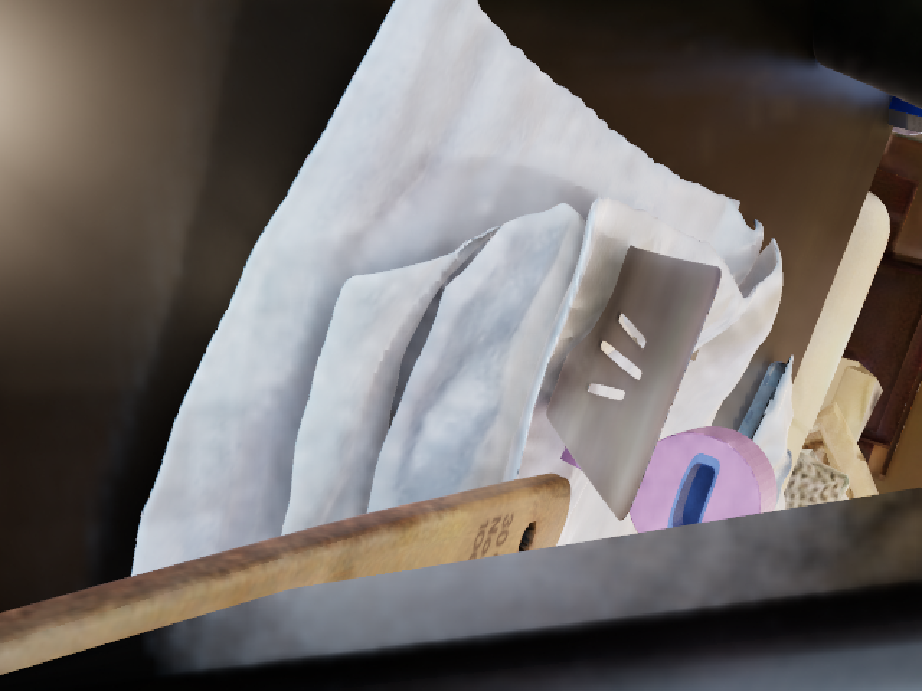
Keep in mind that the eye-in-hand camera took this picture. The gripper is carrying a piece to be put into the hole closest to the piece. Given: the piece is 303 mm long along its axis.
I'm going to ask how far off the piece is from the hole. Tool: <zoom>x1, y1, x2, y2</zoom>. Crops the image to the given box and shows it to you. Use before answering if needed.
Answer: <zoom>310, 261, 740, 691</zoom>
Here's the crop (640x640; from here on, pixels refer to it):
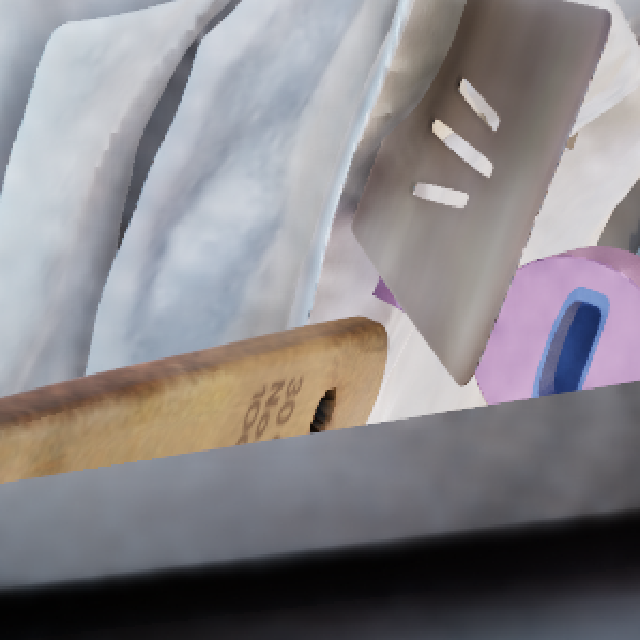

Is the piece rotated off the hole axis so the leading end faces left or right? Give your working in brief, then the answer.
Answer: Leading end at (358, 385)
50 mm back along its center line: (199, 440)
If it were straight, that would be at (211, 445)
The difference has a component of 12.0 px left
At about 7.78 px/mm, that's 12.0 / 7.78 = 1.5 mm
Its rear end leans asin(1.5 / 50) = 2° that way, so its leading end points right
So: Right

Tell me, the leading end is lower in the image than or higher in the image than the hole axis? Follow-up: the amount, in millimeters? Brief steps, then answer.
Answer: Leading end at (358, 385), hole at (567, 355)
Gap along the axis ≈ 102.6 mm
Pushed straight in, it lands at (533, 314)
Its miss has a component of 38.9 px toward the top of the picture
Scale that way ≈ 5.0 px/mm
Offset = 38.9 / 5.0 = 7.8 mm
So: Higher, 7.8 mm
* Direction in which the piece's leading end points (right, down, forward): [0.44, 0.01, 0.90]
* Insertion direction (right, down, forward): [0.42, 0.00, 0.91]
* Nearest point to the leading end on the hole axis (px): (404, 443)
